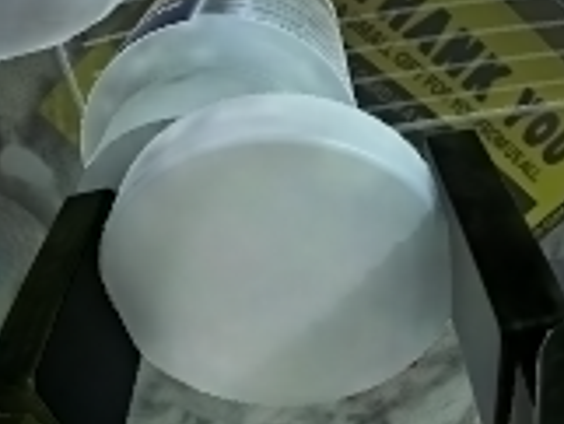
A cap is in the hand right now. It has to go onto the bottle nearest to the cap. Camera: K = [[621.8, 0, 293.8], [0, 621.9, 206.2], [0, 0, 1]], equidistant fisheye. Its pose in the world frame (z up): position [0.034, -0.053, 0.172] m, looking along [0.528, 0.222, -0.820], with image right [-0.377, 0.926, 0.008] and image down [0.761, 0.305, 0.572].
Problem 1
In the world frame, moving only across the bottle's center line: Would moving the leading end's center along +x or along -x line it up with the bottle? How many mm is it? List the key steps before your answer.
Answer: Move right ≈ -11.0 mm, along [-0.25, 0.97, 0.00]
Move farther from the camera ≈ 4.1 mm, along [0.97, 0.25, 0.00]
x: -11.0 × -0.25 + 4.1 × 0.97 = 6.7 mm
Answer: 6.7 mm +x
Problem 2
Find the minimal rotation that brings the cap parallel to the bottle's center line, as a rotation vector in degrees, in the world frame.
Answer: [-1, -1, 0]
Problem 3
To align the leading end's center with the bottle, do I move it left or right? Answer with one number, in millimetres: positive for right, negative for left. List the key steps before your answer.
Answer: Leading end at (280, 245), bottle at (203, 240)
Gap along the axis ≈ 4.5 mm
Pushed straight on, it lands at (280, 226)
Its miss has a component of 75.4 px right
Scale that way ≈ 6.82 px/mm
Offset = 75.4 / 6.82 = 11.1 mm
Answer: -11.1
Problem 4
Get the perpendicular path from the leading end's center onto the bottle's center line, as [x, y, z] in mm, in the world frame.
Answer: [6.8, -9.6, 0.0]
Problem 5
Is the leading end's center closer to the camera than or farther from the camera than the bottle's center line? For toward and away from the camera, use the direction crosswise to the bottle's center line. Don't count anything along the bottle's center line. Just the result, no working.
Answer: Closer
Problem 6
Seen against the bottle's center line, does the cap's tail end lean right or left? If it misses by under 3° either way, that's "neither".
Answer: neither
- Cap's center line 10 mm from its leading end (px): (278, 294)
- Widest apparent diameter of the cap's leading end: 330 px
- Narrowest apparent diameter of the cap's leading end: 263 px
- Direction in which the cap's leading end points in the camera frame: [0.01, -0.58, 0.82]
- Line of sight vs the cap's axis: 39°
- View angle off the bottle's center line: 39°
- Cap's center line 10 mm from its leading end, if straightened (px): (279, 294)
